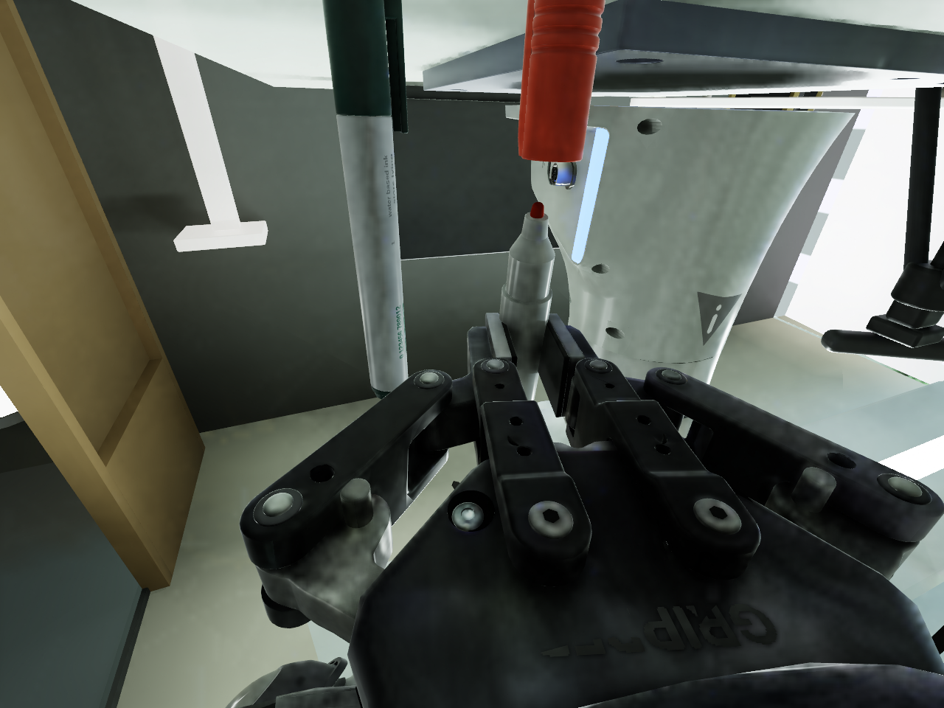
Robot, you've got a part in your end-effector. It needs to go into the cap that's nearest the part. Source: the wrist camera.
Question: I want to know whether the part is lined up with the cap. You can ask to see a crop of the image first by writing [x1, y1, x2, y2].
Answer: [410, 90, 620, 300]
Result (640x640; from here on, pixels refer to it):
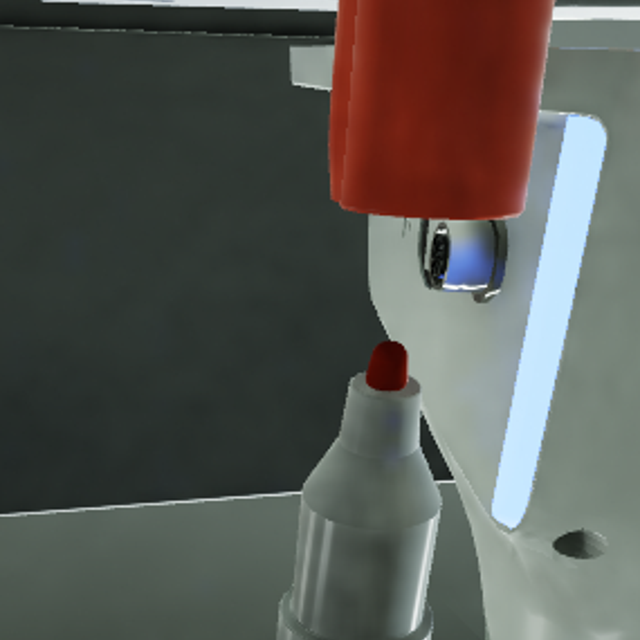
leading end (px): [391, 342]
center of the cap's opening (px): [430, 208]
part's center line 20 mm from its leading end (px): [366, 529]
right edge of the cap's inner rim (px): [512, 210]
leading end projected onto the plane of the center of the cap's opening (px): [403, 209]

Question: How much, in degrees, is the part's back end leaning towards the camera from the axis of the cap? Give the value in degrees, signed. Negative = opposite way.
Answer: -11

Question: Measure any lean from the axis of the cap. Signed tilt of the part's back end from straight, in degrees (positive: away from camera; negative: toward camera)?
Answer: +11°

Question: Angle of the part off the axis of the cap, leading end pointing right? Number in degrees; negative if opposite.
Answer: 3

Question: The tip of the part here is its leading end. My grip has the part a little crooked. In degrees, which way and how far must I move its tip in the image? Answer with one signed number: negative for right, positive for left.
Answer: 3°

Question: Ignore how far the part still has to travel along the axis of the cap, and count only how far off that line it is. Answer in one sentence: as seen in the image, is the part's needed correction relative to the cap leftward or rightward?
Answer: Its needed correction is rightward.

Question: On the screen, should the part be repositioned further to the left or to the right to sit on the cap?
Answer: It should be repositioned further to the right.
